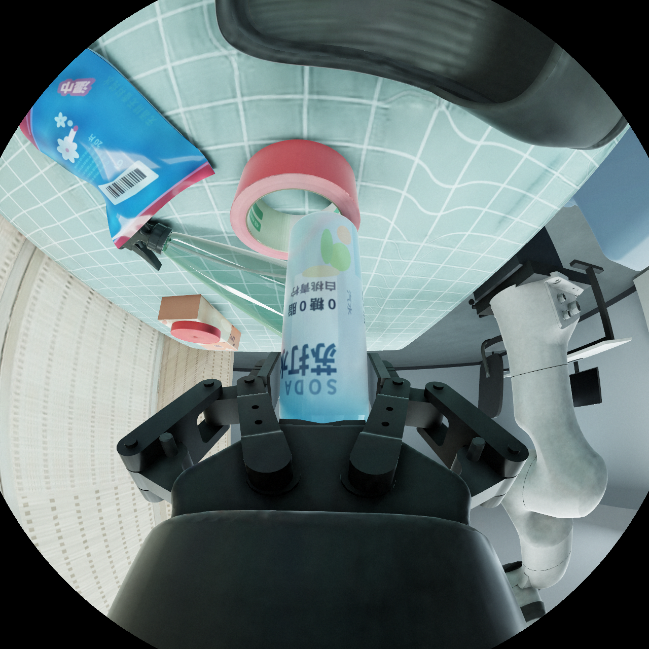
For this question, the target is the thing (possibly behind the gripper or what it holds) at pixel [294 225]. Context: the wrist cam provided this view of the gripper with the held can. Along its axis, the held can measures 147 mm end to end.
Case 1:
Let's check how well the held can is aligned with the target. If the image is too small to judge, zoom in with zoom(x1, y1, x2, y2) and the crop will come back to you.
zoom(180, 130, 510, 460)
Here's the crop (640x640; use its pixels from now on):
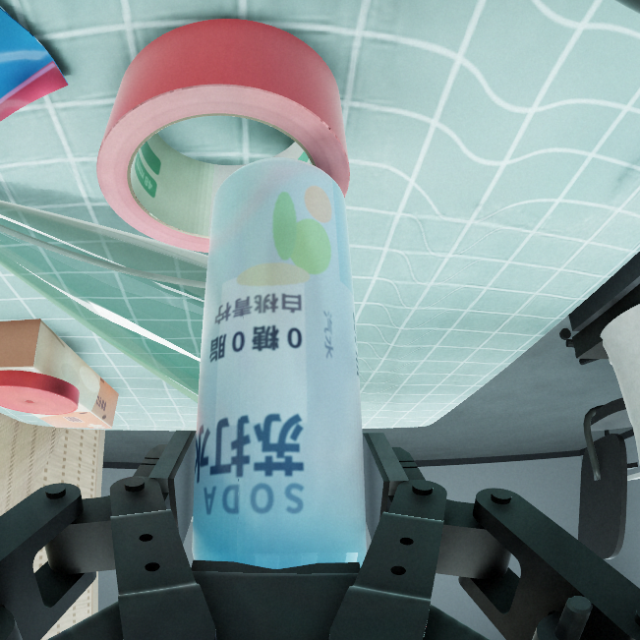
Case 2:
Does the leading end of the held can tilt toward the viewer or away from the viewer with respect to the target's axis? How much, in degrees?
Away, 1°
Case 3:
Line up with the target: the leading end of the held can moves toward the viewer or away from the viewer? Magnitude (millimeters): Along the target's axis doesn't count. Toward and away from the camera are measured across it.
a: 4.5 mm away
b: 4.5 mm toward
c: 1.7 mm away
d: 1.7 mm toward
d
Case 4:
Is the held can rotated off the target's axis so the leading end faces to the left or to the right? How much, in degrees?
Right, 1°
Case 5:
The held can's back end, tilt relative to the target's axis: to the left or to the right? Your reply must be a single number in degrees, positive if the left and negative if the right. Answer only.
+1
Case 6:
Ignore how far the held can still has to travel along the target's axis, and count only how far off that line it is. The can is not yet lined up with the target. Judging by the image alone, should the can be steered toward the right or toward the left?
Toward the left
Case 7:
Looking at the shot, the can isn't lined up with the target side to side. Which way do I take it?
Left
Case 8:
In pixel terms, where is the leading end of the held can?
(279, 194)
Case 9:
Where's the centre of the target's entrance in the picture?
(222, 185)
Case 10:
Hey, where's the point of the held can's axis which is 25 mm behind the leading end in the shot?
(279, 243)
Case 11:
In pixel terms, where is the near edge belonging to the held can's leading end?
(283, 155)
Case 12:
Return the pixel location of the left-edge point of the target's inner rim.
(131, 186)
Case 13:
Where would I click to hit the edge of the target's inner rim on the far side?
(224, 238)
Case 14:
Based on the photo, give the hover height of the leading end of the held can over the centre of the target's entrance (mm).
2.5 mm
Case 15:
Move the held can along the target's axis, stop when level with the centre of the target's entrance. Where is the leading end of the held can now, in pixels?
(279, 189)
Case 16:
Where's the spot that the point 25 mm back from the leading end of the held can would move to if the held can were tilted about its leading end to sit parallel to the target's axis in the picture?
(279, 244)
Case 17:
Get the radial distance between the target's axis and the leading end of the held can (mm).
23.0 mm
